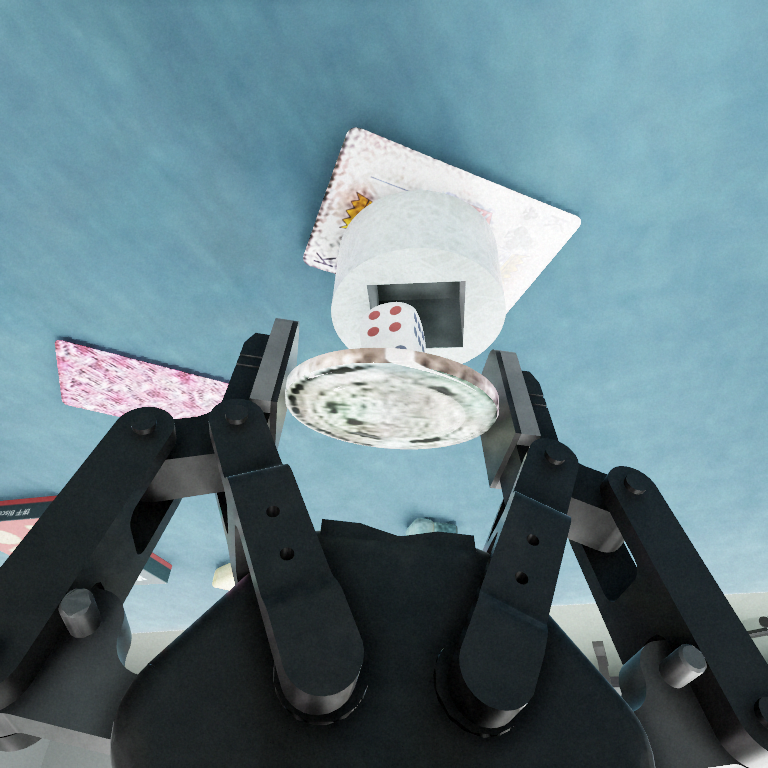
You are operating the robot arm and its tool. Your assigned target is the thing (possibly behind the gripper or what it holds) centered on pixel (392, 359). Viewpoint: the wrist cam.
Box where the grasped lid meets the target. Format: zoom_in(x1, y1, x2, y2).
zoom_in(240, 250, 600, 610)
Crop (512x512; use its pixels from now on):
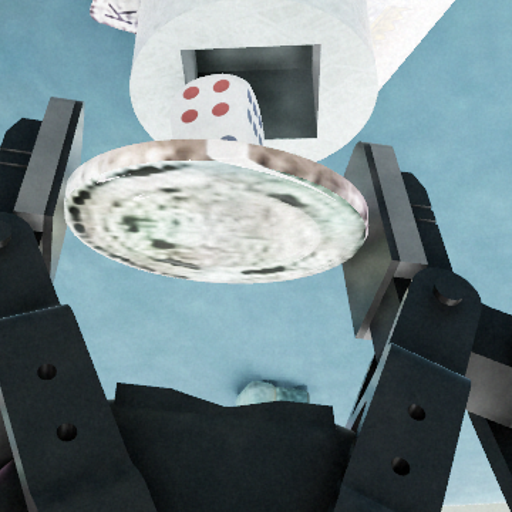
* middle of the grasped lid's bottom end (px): [214, 215]
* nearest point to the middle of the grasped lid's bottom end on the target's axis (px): [214, 229]

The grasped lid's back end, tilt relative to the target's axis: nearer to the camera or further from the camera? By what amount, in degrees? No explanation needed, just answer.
11 degrees further

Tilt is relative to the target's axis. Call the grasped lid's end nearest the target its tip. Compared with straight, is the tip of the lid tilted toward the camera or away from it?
The tip is tilted 11° toward the camera.
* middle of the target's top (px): [217, 155]
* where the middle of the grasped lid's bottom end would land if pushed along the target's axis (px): [217, 141]
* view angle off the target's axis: 50 degrees

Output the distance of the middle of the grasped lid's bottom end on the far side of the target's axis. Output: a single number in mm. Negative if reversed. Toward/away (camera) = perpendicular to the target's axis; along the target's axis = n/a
-4.8

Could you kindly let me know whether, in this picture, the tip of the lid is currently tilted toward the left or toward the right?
The tip is tilted toward the right.
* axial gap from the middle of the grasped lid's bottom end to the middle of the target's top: 19.7 mm
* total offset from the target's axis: 4.8 mm
